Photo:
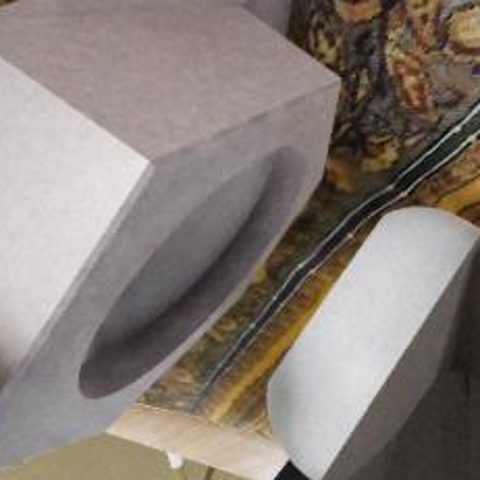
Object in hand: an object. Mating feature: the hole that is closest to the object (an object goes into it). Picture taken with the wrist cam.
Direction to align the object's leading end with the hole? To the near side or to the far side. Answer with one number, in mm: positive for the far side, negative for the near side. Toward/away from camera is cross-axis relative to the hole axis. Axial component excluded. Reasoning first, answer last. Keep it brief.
Leading end at [329, 293], hole at [218, 264]
Gap along the axis ≈ 24.4 mm
Pushed straight in, it lands at [247, 235]
Its miss has a component of 4.2 px to the far side
Scale that way ≈ 1.1 px/mm
Offset = 4.2 / 1.1 = 3.8 mm
Final answer: -3.8

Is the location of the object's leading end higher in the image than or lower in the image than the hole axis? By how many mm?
Higher, 9.0 mm
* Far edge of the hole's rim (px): [245, 276]
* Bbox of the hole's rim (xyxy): [78, 146, 307, 399]
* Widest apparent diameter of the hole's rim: 331 px
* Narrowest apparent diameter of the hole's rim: 85 px
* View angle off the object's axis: 90°
